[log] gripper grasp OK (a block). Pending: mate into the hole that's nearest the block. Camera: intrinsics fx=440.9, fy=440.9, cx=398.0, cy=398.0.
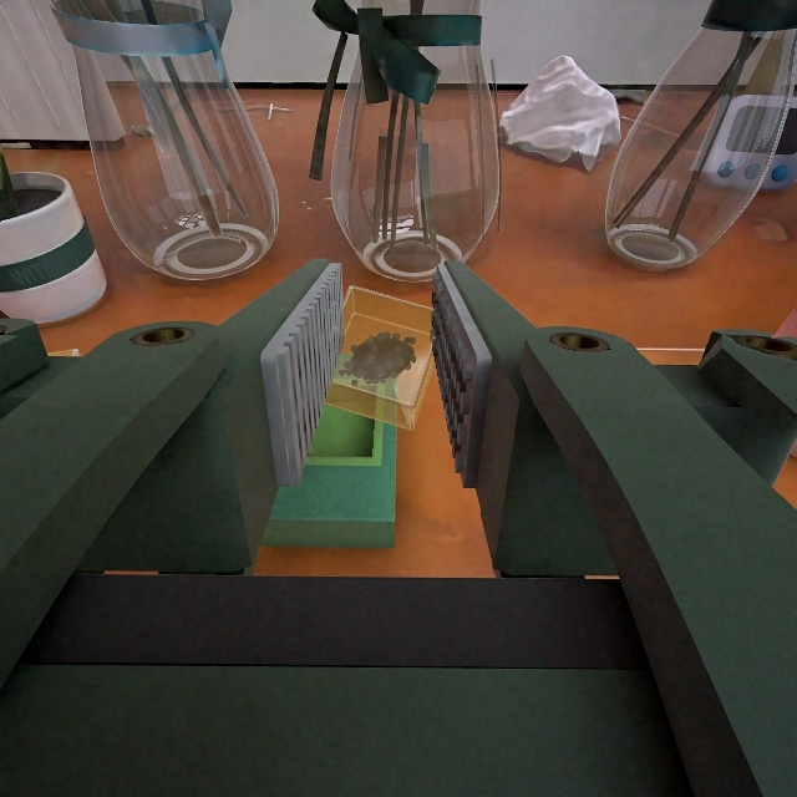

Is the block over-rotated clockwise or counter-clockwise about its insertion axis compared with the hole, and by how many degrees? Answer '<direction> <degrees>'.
clockwise 16.9
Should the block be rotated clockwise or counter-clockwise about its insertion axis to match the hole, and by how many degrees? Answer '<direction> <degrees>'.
counter-clockwise 16.9
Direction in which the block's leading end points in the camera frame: [-0.01, 0.38, 0.92]
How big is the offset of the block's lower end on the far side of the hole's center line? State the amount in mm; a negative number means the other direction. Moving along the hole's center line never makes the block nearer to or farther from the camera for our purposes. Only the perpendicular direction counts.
-7.0
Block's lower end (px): [381, 368]
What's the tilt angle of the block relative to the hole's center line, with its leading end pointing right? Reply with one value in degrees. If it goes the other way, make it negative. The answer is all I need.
2.6
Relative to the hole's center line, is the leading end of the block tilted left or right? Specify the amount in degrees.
Right, 2.6°
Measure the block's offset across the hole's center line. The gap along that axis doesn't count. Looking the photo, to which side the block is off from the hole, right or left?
Right
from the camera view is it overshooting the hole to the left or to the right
to the right
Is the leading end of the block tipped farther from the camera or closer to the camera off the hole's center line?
Farther
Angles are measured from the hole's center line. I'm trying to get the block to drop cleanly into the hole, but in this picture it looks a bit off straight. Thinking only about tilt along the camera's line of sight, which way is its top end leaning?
Toward the camera
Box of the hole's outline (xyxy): [279, 384, 376, 457]
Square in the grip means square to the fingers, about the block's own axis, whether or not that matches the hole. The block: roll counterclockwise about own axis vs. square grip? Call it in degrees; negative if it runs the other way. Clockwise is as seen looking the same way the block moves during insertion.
-17.4
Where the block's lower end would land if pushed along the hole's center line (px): [383, 428]
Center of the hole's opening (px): [331, 418]
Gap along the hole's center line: 28.3 mm
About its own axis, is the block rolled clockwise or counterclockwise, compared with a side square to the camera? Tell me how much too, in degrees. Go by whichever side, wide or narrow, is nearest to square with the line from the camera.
Clockwise, 21.6°
